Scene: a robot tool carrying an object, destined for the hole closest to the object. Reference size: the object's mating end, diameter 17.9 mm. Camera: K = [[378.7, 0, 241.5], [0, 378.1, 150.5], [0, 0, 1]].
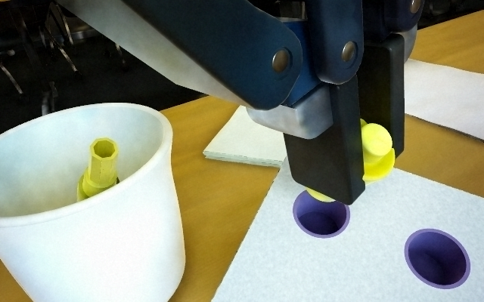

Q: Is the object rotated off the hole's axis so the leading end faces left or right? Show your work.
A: Leading end at (323, 179)
30 mm back along its center line: (373, 141)
If it were straight, that would be at (336, 121)
The difference has a component of 40.1 px right
At about 3.89 px/mm, that's 40.1 / 3.89 = 10.3 mm
Its rear end leans asin(10.3 / 30) = 20° that way, so its leading end points left
Answer: left

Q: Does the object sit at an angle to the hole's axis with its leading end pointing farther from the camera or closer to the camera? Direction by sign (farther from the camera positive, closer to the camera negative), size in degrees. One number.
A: 5
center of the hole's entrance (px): (321, 211)
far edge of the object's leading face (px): (329, 159)
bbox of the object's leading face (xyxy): [301, 157, 345, 202]
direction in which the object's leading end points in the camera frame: [-0.24, 0.40, 0.88]
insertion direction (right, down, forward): [0.06, 0.58, 0.81]
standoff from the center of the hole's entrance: 21.8 mm
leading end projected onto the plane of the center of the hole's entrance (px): (317, 208)
